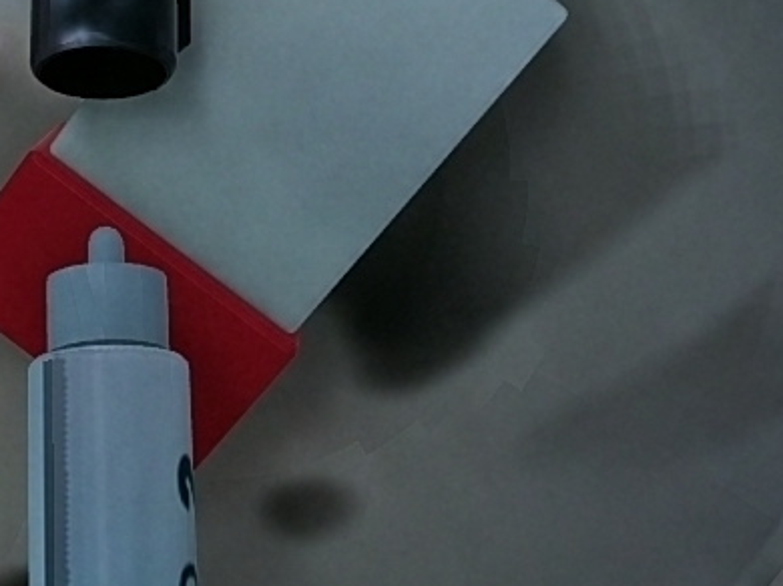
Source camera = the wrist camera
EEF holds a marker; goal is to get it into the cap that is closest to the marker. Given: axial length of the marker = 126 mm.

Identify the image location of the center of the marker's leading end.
(105, 227)
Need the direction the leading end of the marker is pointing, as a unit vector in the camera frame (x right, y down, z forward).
[-0.02, -0.96, 0.29]
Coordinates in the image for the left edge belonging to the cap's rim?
(39, 74)
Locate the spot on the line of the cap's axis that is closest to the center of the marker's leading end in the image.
(102, 232)
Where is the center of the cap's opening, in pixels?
(103, 74)
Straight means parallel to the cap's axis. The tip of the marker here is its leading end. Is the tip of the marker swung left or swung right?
It's swung left.
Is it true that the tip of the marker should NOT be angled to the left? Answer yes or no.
yes
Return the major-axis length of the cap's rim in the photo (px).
126
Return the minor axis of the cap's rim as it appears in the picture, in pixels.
50
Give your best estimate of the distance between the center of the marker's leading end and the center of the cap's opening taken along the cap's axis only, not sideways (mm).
16.6
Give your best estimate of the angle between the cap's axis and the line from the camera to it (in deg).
67
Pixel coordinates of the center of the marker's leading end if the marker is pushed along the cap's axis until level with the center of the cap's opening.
(106, 67)
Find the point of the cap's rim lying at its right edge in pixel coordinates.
(167, 74)
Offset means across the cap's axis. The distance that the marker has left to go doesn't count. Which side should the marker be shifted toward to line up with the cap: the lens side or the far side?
the far side
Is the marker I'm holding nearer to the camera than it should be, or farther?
It's nearer than it should be.
